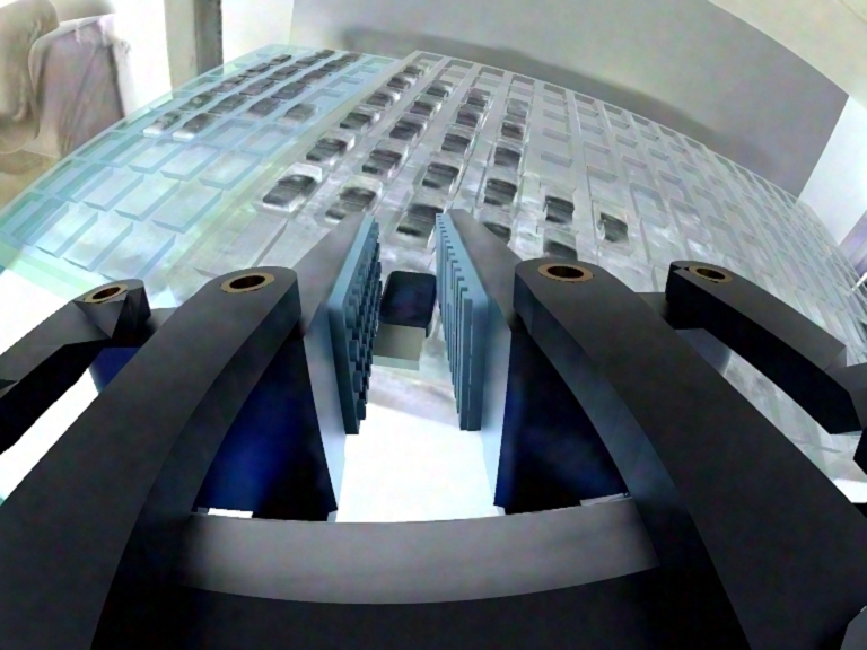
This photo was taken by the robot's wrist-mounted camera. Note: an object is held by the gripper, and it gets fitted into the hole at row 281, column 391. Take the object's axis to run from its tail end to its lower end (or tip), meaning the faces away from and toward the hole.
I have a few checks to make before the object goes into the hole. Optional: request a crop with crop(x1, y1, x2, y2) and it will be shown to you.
crop(290, 240, 630, 580)
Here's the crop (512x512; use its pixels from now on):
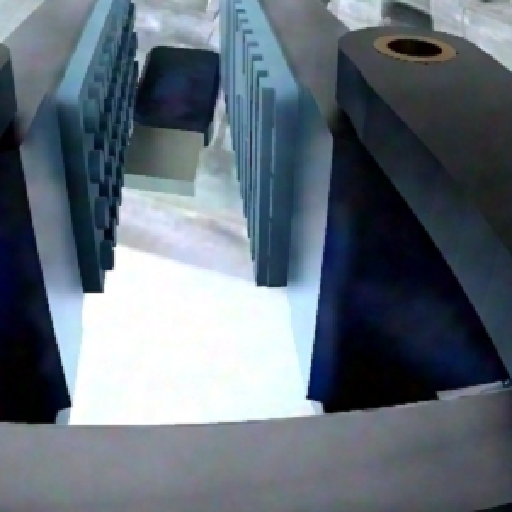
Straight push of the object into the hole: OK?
Not yet. Tilt the object's tail end 9° to the right and 2° further from the camera, pivoting on its lower end. Twist it 5° clockwise, as seen from its tail end. Shift the object 6.2 mm to the left and 21.8 mm further from the camera. Then guide it straight in.
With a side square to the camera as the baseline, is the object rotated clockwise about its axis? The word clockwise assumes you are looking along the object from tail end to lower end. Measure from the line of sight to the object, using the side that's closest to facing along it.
yes
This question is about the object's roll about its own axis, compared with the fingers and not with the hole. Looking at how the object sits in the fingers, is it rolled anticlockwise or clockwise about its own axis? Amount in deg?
clockwise, 11°
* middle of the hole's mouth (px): [152, 61]
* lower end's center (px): [174, 129]
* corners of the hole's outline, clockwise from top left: [133, 1], [216, 23], [174, 135], [77, 106]
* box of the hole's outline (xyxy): [77, 1, 216, 135]
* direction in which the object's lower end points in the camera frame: [-0.01, 0.62, 0.79]
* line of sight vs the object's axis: 38°
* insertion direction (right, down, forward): [-0.16, 0.63, 0.76]
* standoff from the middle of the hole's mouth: 5.4 mm
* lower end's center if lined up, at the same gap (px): [154, 42]
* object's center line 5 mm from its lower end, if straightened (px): [177, 110]
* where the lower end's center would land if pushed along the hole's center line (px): [171, 147]
